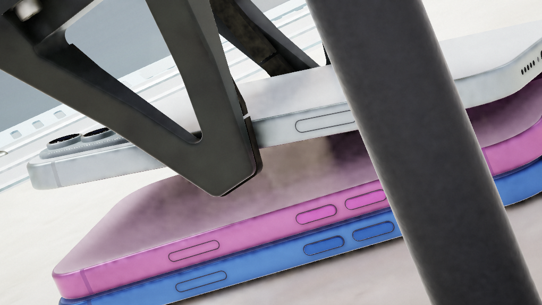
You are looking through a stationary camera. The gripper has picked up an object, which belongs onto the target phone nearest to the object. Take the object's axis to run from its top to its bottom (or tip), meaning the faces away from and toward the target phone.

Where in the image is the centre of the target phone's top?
[308, 163]
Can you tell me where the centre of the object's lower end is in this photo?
[299, 118]
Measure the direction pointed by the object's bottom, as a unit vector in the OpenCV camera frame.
[0.27, 0.95, 0.17]
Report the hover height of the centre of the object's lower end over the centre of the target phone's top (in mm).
11.7 mm
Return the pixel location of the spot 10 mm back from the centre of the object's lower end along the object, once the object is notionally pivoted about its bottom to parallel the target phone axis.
[286, 85]
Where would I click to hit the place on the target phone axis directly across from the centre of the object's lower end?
[292, 125]
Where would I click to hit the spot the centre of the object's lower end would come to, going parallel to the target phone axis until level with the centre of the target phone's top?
[315, 156]
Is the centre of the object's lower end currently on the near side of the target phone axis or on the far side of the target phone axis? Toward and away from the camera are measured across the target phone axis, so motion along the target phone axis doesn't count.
Far side
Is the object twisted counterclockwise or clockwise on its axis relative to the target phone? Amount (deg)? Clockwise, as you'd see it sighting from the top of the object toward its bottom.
Clockwise, 6°
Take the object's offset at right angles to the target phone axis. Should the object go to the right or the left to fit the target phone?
It should go to the left.
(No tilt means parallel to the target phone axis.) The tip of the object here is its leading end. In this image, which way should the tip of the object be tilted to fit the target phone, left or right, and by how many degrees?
Right, 7 degrees
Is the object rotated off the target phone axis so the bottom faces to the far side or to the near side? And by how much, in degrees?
Near side, 3°
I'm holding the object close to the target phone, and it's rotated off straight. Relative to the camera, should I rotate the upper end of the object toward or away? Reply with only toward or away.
toward
